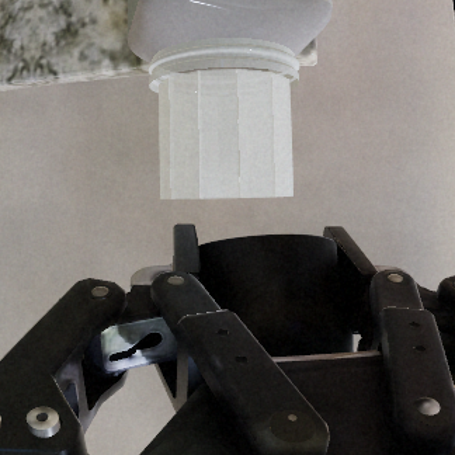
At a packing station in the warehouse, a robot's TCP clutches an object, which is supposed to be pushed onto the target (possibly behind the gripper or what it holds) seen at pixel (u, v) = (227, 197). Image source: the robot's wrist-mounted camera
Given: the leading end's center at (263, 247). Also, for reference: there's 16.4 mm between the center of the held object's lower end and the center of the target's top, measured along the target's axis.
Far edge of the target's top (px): (229, 196)
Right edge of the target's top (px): (294, 196)
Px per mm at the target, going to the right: 3.2
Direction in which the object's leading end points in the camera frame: [-0.04, -0.96, 0.27]
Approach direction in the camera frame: [-0.02, -1.00, 0.00]
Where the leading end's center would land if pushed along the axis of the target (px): (262, 196)
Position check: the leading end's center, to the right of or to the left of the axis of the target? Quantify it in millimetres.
10.9 mm right
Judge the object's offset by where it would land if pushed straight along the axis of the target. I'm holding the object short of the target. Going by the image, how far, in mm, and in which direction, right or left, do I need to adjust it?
10.9 mm, left
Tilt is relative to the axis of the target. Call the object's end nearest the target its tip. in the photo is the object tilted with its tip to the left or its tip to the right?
left
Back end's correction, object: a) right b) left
b
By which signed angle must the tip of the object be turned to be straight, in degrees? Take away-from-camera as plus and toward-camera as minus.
-16°
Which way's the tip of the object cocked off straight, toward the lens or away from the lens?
Away
